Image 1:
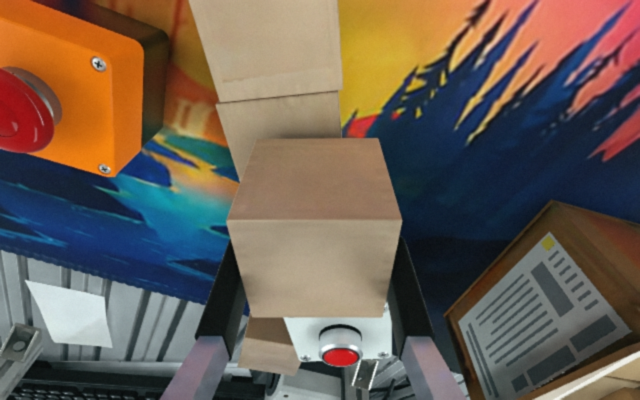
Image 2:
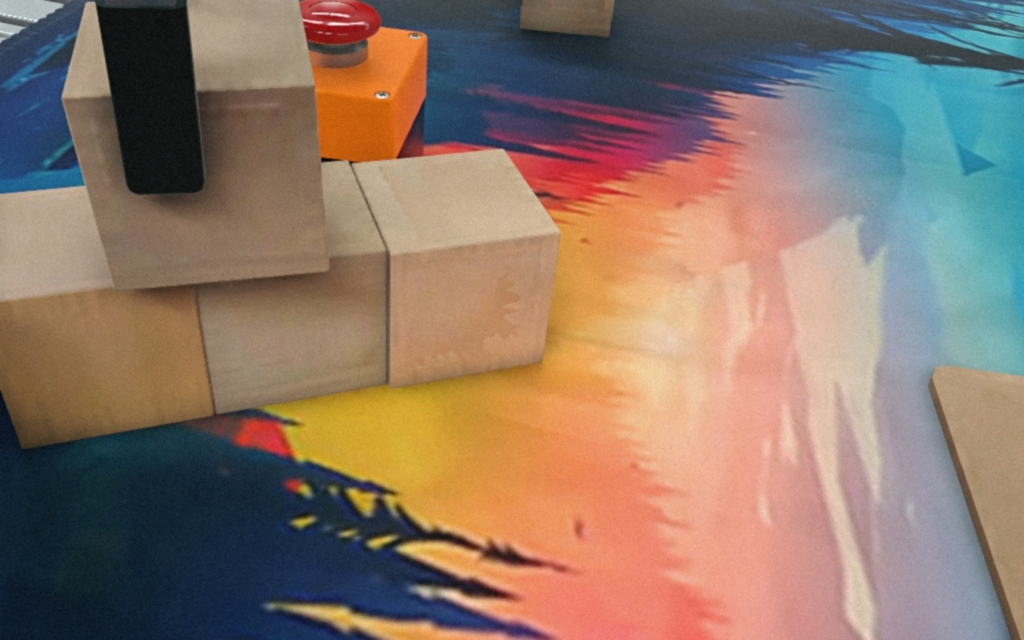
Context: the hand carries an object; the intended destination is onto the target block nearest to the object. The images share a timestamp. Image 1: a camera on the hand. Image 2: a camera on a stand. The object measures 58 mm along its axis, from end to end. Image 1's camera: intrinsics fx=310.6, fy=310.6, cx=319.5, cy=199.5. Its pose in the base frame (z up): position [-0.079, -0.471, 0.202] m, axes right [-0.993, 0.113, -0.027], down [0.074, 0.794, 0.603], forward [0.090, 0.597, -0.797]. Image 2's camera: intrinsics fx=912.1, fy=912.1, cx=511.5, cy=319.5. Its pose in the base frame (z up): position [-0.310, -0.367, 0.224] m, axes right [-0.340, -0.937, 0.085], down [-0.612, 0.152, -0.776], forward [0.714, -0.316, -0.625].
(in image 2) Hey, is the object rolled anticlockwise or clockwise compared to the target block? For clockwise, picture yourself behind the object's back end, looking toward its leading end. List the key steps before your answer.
Across its leading end, its midline runs from [121, 232] to [320, 216]
Matched to the target block, that would run from [121, 238] to [319, 211]
So it's rolled about 6° clockwise
Final answer: Clockwise

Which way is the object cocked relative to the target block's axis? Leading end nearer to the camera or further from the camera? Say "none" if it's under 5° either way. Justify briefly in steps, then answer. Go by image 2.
Leading end at [223, 224]
50 mm back along its center line: [198, 70]
If it were straight, that would be at [202, 69]
The difference has a component of 1.3 px nearer to the camera
At about 1.55 px/mm, that's 1.3 / 1.55 = 0.8 mm
Its back end leans asin(0.8 / 50) = 1° that way, so its leading end points further from the camera
Final answer: none

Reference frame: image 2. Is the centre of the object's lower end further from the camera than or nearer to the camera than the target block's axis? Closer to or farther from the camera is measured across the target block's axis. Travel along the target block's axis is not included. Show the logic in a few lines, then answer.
Image 2: leading end at [223, 224], target block at [278, 211]
Image 1: leading end at [317, 187], target block at [286, 153]
Let g be the gap along the axis, d the offset away from image 2's camera, and s the offset to the right in image 2
s ≈ -17.1 mm
In image 2 it looks -3.0 mm out along the axis: 0.85 g + 0.53 d + 0.02 s = -3.0
In image 1 it looks 20.4 mm across the axis (right is positive): -0.95 d - 0.3 s = 20.4
Solving: g = 6.9 mm, d = -16.1 mm
Final answer: Nearer

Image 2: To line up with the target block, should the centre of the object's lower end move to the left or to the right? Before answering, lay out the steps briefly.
Leading end at [223, 224], target block at [278, 211]
Gap along the axis ≈ 6.8 mm
Pushed straight on, it lands at [225, 242]
Its miss has a component of 55.6 px to the left
Scale that way ≈ 3.25 px/mm
Offset = 55.6 / 3.25 = 17.1 mm
Final answer: Right

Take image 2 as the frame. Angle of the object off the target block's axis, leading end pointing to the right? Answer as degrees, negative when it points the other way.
1
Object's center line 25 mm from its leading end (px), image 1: [317, 218]
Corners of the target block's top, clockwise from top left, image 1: [213, 104], [338, 90], [346, 194], [245, 202]
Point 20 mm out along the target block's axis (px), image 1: [281, 174]
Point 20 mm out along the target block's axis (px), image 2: [273, 157]
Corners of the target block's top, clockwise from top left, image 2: [176, 175], [348, 158], [388, 249], [192, 275]
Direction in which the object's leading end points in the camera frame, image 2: [-0.07, 0.76, 0.64]
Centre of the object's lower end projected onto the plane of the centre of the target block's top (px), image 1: [318, 180]

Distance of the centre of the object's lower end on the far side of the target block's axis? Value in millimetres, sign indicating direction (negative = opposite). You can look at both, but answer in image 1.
13.8

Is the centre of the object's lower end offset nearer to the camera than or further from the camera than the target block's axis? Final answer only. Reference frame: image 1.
Further
